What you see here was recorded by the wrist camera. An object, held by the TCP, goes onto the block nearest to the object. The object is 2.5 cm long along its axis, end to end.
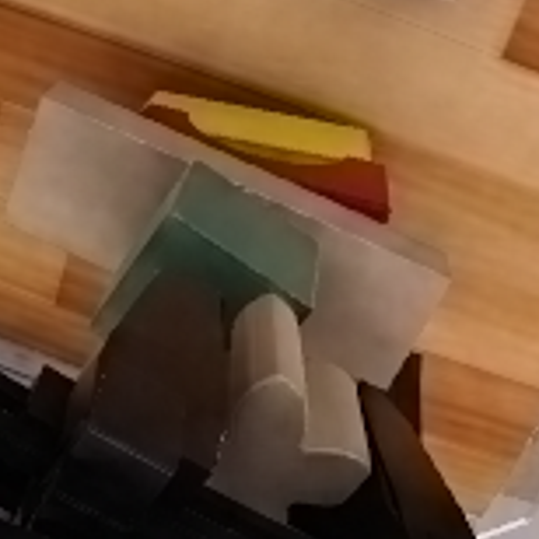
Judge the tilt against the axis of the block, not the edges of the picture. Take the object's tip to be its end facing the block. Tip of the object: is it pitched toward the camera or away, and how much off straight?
Away, 2°

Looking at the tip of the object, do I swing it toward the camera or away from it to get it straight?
Toward

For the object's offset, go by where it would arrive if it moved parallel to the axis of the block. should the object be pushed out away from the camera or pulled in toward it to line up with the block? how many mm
pulled in toward the camera, 1.7 mm

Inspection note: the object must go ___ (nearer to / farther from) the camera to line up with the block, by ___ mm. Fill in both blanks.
Nearer to, 1.7 mm
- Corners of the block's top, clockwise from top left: (170, 213), (315, 311), (220, 422), (84, 335)

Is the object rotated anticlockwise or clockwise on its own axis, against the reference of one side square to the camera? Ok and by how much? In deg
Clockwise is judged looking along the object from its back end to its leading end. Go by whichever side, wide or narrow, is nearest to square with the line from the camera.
35° anticlockwise
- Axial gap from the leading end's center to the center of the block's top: 8.6 mm

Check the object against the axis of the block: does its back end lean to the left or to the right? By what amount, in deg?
7° right

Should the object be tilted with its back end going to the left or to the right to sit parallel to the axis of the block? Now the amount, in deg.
7° left
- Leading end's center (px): (257, 378)
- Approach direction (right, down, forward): [0.11, -0.35, 0.93]

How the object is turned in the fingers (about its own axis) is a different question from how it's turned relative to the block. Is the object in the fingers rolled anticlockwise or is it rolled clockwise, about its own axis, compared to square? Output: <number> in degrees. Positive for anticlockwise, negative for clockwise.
-19

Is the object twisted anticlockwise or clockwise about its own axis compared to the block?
Clockwise
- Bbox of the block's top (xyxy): [84, 213, 315, 422]
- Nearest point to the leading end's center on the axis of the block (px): (187, 350)
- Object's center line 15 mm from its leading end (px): (259, 433)
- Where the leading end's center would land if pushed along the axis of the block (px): (262, 351)
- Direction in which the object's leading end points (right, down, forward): [-0.02, -0.34, 0.94]
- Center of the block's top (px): (196, 324)
